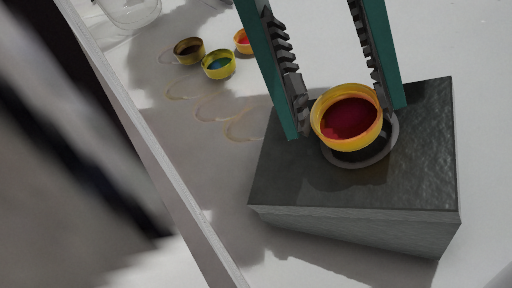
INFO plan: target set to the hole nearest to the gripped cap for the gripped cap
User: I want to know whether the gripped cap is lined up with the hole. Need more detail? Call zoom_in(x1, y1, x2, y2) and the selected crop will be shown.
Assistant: zoom_in(300, 70, 430, 200)
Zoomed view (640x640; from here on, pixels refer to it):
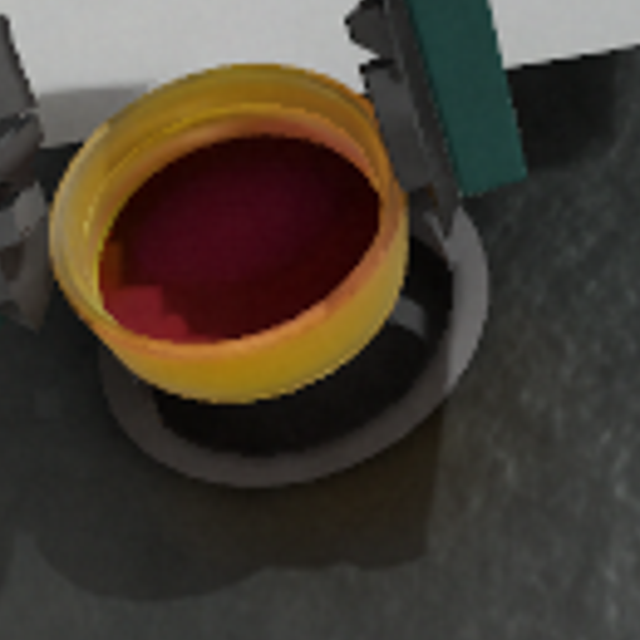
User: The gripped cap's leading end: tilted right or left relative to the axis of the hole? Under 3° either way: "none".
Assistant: left
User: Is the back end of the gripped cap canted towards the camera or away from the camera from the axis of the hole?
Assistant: towards
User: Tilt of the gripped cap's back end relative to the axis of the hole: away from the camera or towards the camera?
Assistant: towards
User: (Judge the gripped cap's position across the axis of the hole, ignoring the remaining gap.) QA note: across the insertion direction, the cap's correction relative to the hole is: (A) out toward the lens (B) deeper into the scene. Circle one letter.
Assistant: B
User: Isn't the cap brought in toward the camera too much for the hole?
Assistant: Yes
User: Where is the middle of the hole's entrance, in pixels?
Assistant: (281, 312)
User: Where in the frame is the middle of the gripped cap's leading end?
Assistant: (245, 271)
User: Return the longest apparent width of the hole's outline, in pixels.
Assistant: 337 px
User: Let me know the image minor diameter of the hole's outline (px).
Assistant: 260 px
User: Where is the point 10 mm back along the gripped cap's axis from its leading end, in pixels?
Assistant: (217, 203)
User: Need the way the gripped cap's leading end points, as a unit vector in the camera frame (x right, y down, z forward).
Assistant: [0.44, 0.47, 0.76]
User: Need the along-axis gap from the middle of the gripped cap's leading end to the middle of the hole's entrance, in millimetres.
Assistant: 10 mm
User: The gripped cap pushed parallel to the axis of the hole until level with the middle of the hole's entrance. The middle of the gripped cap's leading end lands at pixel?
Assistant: (283, 333)
